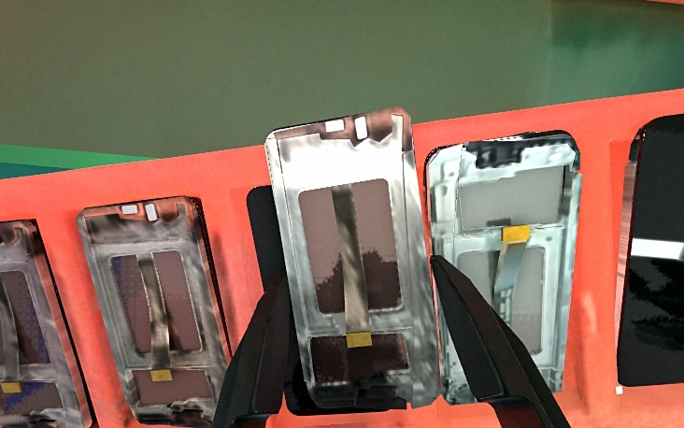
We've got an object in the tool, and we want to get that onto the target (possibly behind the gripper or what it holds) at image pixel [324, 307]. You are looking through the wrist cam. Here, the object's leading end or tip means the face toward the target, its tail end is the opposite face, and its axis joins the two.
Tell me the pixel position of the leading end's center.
[356, 271]

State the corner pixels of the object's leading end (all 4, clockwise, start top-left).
[262, 130], [411, 106], [440, 396], [312, 405]

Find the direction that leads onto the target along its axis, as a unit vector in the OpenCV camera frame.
[0.05, -0.16, 0.99]

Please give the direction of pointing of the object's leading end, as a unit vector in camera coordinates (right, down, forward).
[0.05, -0.13, 0.99]

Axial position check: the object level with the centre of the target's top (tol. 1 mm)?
no

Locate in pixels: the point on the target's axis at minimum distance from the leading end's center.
[322, 321]

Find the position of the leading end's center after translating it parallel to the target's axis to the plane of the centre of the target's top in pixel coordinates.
[356, 261]

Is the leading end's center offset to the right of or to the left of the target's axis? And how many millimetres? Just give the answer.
right, 16.0 mm

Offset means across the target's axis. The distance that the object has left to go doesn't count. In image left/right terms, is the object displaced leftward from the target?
No

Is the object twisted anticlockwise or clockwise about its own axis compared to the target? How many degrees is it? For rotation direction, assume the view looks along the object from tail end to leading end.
anticlockwise, 1°

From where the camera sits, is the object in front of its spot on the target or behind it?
in front

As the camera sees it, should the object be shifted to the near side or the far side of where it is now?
the far side

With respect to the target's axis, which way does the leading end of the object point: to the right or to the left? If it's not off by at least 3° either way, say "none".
none

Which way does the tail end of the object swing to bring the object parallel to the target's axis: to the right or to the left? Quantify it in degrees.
0°

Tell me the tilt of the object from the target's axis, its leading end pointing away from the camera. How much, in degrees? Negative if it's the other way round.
+2
